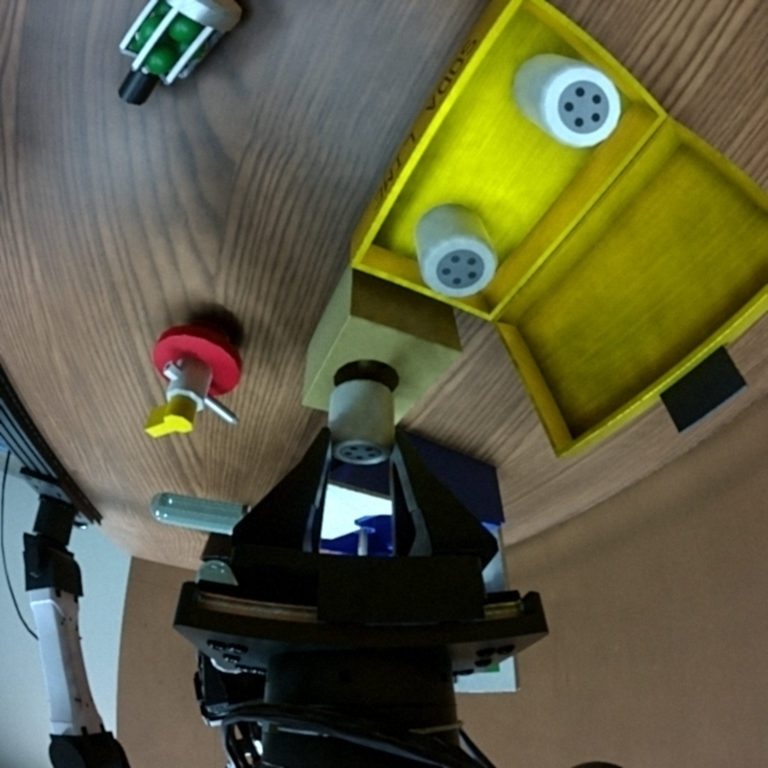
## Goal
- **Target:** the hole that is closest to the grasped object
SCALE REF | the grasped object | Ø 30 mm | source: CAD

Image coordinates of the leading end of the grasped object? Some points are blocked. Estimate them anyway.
(362, 395)

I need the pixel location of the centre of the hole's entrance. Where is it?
(366, 381)

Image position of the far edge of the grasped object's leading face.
(363, 410)

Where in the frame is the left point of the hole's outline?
(333, 381)

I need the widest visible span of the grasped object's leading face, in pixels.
60 px

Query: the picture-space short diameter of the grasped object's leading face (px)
31 px

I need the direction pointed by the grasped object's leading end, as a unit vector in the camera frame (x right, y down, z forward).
[0.01, -0.84, 0.55]

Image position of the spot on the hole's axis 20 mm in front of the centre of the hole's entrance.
(366, 416)

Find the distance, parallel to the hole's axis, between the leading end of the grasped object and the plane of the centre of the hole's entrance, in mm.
3.1 mm

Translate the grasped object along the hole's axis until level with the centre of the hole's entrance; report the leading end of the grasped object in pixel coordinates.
(362, 390)

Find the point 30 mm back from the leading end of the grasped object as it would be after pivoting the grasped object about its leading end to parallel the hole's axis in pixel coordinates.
(362, 450)

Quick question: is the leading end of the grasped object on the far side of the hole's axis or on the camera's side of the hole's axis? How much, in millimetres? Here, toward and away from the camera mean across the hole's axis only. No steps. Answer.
Far side, 7.0 mm

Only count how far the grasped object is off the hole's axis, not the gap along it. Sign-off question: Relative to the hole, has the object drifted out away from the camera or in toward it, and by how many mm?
Out away from the camera, 7.0 mm

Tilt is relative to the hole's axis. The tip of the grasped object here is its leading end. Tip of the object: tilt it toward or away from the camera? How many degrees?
Away, 4.6°

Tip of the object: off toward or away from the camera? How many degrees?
Toward, 4.6°

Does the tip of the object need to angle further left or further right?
Further left

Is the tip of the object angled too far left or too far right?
Too far right
